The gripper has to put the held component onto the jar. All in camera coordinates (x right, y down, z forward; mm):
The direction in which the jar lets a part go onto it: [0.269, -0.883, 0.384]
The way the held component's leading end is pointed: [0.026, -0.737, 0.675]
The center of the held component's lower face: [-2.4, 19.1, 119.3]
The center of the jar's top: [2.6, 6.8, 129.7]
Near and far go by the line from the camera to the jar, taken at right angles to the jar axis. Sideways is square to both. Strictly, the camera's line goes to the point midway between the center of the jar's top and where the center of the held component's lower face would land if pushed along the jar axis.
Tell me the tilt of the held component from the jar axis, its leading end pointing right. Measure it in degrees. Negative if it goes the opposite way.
-12
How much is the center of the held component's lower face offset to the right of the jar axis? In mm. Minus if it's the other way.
-1
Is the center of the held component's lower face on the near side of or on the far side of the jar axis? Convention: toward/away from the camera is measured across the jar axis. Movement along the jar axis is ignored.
Near side
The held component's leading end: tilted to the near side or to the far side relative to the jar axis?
Far side
